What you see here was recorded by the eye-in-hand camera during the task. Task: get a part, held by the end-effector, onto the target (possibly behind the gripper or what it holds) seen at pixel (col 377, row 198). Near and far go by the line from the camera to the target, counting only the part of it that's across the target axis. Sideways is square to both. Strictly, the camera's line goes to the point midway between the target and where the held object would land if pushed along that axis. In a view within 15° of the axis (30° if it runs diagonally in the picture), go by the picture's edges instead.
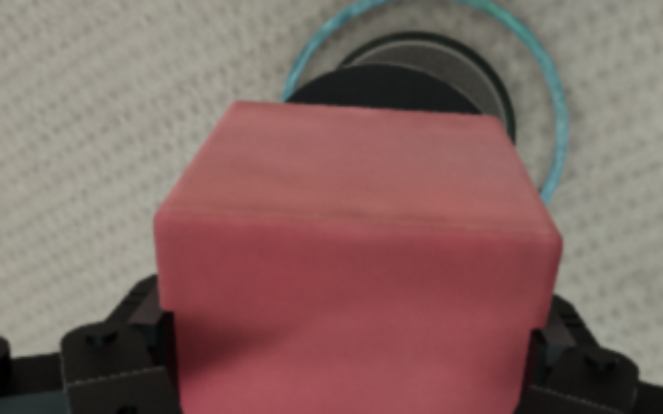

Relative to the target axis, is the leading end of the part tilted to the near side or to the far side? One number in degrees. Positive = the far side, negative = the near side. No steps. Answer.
-1

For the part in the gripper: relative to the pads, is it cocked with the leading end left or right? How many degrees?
0°

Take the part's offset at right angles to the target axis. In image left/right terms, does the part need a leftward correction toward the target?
No

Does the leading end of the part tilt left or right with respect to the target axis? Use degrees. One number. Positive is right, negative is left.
-12
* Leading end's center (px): (355, 226)
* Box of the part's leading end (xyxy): [229, 91, 501, 342]
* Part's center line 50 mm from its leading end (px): (348, 332)
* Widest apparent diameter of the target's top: 267 px
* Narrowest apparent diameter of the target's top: 250 px
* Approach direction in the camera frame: [0.18, -0.28, 0.94]
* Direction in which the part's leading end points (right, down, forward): [0.01, -0.39, 0.92]
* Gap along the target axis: 29.1 mm
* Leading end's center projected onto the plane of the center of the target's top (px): (373, 195)
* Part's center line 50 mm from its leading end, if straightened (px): (307, 308)
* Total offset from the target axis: 1.7 mm
